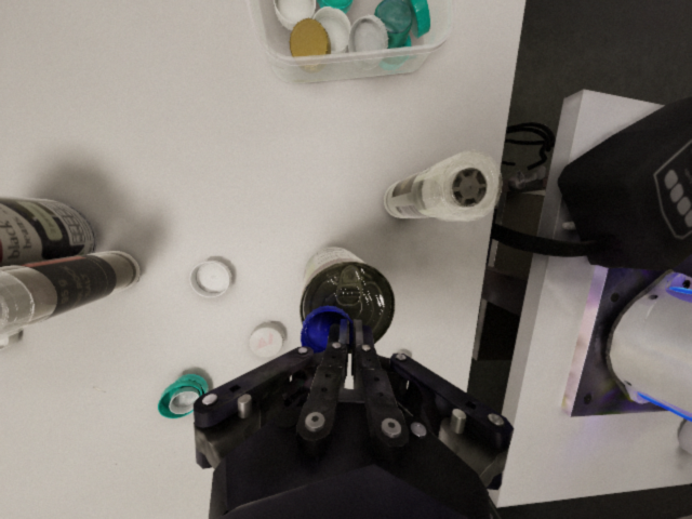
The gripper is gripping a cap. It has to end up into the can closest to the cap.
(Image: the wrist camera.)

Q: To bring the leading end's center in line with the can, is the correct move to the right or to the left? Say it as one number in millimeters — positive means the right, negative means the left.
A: 21
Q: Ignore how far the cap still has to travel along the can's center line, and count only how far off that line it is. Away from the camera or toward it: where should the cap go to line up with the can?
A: Toward it
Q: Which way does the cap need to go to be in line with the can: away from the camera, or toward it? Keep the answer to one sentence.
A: It needs to go toward the camera.
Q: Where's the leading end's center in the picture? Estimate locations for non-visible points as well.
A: (327, 329)
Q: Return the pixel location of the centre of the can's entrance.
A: (348, 309)
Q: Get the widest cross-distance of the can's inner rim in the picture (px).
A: 95 px
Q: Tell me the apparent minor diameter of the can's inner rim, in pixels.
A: 88 px
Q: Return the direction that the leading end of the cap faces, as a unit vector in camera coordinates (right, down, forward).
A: [-0.16, -0.16, 0.97]
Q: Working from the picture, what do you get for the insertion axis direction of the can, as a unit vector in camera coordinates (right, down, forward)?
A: [-0.16, -0.16, 0.98]
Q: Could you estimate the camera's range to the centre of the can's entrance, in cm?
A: 19.0 cm
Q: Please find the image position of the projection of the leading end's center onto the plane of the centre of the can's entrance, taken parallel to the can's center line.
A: (327, 328)
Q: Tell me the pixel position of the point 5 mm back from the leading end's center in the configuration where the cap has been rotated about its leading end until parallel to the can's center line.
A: (327, 332)
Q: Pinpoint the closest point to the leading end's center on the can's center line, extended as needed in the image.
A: (349, 309)
